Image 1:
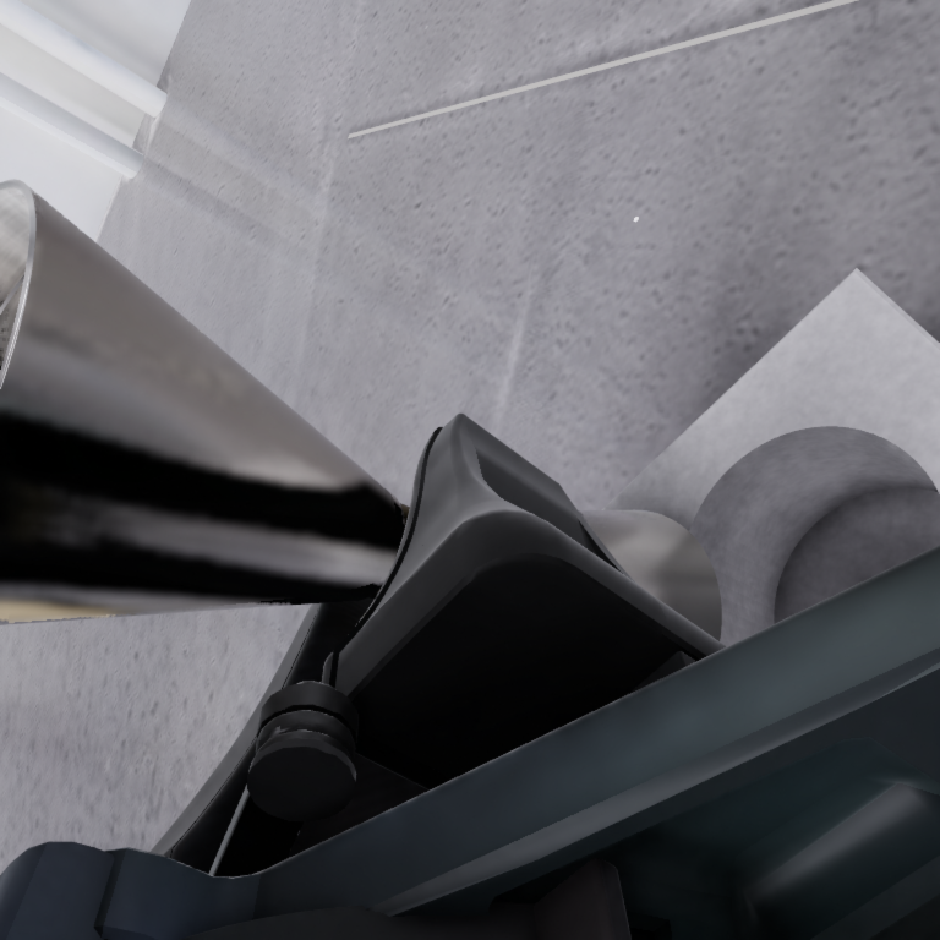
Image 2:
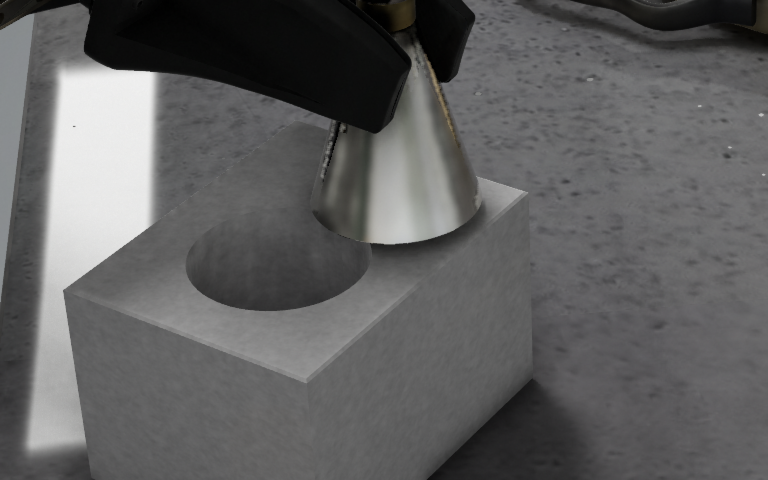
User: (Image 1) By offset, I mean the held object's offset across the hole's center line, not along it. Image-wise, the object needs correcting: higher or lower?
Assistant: Higher
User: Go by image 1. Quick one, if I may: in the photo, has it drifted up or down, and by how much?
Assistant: Down, 22.3 mm
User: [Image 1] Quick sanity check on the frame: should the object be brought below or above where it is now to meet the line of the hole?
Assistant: Above
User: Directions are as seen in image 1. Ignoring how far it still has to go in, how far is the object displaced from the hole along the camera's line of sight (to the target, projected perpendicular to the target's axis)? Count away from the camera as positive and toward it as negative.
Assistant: +25.8 mm
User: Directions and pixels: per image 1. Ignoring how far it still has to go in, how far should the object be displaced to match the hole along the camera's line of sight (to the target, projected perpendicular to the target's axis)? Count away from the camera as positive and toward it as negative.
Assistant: -25.8 mm
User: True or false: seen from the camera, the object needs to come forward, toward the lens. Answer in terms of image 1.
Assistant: True
